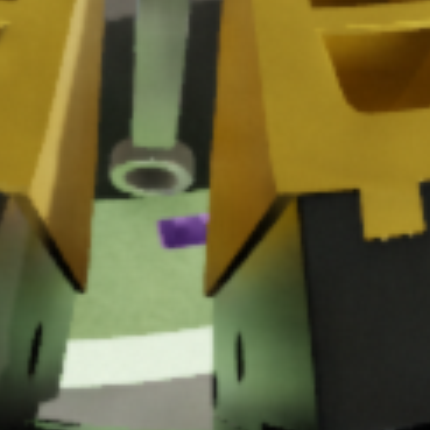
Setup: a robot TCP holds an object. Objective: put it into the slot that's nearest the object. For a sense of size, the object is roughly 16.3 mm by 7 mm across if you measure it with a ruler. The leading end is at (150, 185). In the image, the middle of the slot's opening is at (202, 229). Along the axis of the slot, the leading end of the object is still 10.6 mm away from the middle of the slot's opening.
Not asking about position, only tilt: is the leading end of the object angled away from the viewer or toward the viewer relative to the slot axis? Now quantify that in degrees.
0.3° toward
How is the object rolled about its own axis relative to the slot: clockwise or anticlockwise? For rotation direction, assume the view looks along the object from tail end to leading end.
Clockwise
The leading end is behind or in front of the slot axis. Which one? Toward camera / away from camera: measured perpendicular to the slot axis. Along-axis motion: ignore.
Behind
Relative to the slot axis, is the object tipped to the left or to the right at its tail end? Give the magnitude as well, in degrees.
0.5° left
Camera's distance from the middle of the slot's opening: 16.7 cm
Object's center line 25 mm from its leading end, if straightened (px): (156, 123)
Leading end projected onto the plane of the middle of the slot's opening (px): (148, 207)
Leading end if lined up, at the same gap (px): (207, 208)
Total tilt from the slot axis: 0.6°
